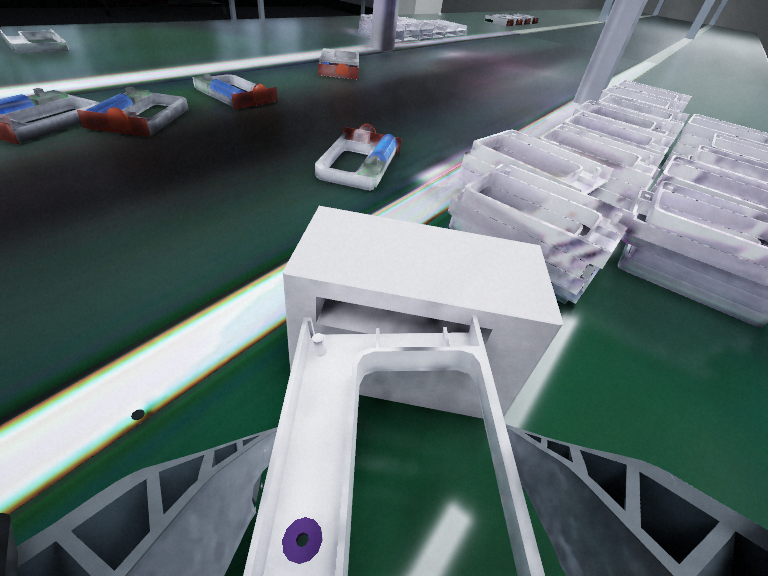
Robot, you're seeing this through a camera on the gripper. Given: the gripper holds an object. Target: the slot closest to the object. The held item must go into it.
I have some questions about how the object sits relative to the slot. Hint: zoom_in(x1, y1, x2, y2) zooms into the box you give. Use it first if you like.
zoom_in(250, 166, 660, 576)
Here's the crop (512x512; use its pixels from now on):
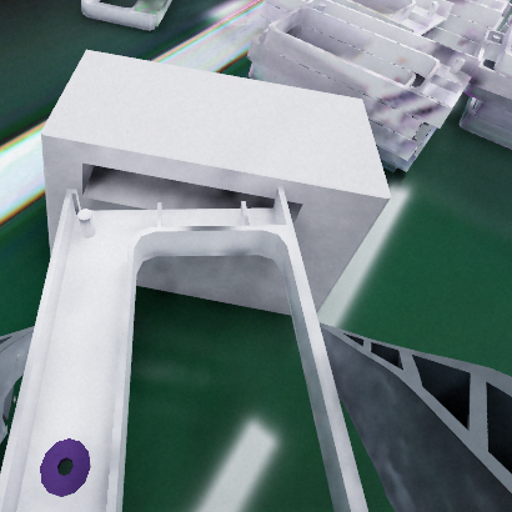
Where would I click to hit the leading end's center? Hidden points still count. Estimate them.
(174, 200)
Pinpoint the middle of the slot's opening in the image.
(188, 200)
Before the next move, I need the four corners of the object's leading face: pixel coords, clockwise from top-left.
(66, 189), (282, 186), (278, 211), (72, 214)
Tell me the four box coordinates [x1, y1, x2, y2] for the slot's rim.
[82, 162, 303, 235]
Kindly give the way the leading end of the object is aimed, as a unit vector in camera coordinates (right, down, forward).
[0.00, -0.65, 0.76]
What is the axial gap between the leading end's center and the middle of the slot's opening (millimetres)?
5.0 mm
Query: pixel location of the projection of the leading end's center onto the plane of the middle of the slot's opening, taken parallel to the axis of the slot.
(176, 188)
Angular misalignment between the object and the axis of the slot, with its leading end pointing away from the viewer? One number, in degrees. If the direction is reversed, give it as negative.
1
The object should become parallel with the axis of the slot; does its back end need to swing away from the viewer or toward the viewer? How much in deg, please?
away, 1°
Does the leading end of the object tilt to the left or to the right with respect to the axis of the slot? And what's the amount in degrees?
left, 8°
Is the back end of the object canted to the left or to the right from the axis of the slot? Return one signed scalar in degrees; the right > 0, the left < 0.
8
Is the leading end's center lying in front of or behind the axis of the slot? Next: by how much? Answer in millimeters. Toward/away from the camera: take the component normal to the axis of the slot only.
in front, 4.4 mm
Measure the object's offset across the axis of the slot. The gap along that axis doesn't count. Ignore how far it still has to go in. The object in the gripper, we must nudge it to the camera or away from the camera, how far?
Away from the camera, 4.4 mm.
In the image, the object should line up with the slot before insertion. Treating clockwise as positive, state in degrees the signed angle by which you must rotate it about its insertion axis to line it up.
+8°
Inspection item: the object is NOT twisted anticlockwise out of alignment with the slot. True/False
False
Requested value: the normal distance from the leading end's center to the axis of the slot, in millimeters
6.0 mm
